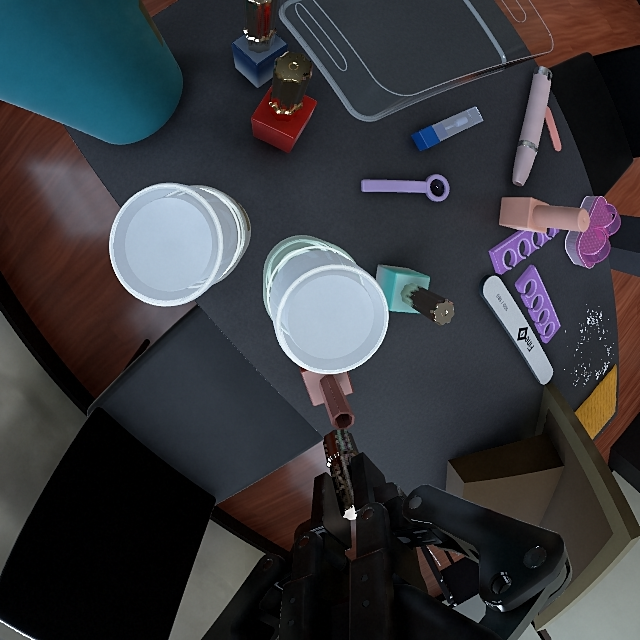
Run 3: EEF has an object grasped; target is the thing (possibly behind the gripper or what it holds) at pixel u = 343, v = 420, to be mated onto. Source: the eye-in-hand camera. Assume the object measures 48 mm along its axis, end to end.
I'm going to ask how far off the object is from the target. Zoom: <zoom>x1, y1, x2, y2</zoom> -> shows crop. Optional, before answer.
<zoom>270, 390, 420, 540</zoom>
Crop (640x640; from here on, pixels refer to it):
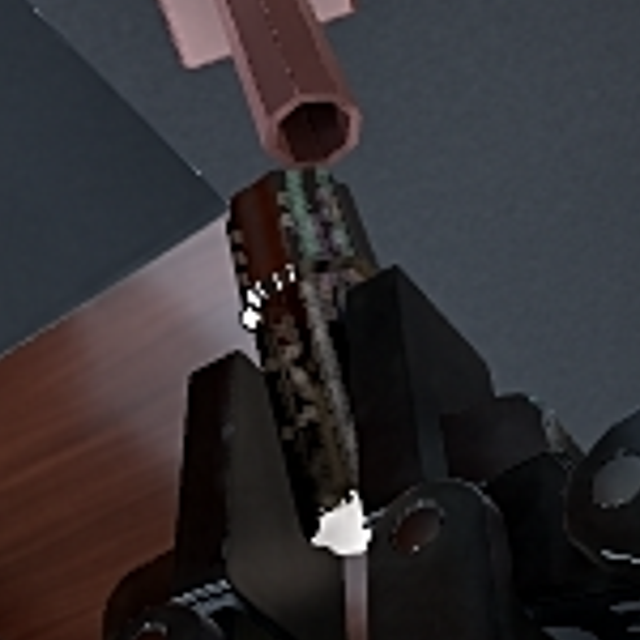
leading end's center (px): (288, 209)
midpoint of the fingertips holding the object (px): (341, 367)
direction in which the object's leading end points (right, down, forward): [-0.17, -0.45, 0.88]
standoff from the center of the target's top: 5.4 mm
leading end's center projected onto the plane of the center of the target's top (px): (279, 184)
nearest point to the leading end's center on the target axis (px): (323, 156)
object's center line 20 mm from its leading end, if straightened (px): (323, 311)

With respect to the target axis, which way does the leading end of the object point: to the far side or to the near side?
near side

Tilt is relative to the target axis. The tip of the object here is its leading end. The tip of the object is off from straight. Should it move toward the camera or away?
away

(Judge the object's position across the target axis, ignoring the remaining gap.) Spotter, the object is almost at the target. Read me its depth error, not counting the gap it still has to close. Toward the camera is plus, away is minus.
-6.6 mm

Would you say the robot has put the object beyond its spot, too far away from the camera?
Yes

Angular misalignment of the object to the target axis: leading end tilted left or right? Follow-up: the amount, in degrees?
2° right

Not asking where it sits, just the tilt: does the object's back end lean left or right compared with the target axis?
left
